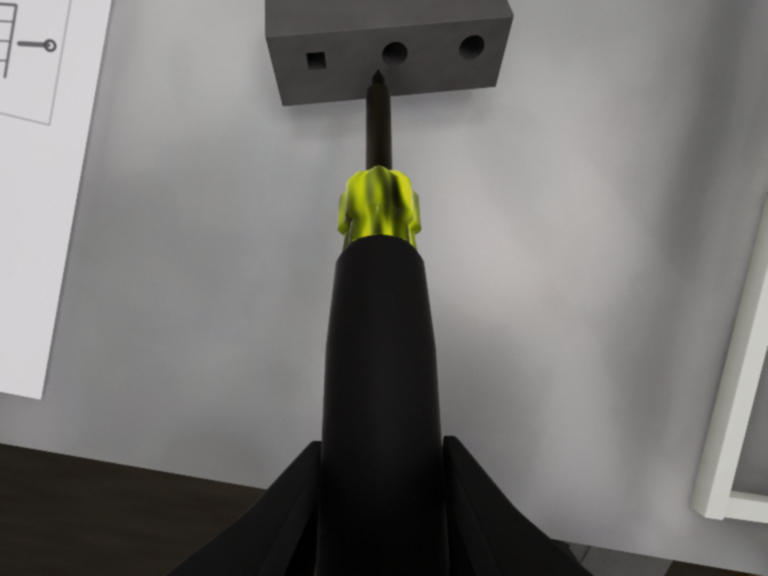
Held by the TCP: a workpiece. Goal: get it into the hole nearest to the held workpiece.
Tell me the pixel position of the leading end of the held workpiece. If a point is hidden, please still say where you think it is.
(378, 68)

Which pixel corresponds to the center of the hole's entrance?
(394, 54)

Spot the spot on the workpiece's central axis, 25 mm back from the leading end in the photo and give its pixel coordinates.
(378, 112)

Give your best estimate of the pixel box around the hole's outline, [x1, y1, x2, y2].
[381, 42, 407, 66]

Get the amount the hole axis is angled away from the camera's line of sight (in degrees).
36

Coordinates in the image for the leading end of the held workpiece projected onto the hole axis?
(398, 71)

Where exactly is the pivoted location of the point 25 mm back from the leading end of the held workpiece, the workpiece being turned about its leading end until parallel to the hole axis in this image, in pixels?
(386, 113)

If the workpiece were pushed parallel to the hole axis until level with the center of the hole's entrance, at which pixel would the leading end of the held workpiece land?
(374, 52)

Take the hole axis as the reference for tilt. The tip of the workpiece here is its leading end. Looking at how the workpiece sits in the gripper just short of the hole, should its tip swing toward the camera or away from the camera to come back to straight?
Its tip should swing 3° toward the camera.

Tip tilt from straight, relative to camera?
3° away from the camera.

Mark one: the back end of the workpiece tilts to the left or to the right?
left

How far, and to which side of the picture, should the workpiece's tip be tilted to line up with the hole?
6° to the left

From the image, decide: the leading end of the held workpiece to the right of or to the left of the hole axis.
left

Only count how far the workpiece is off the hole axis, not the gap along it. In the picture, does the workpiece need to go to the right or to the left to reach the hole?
It needs to go to the right.

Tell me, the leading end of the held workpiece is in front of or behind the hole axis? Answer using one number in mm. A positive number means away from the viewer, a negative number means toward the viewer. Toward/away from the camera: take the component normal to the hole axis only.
-3
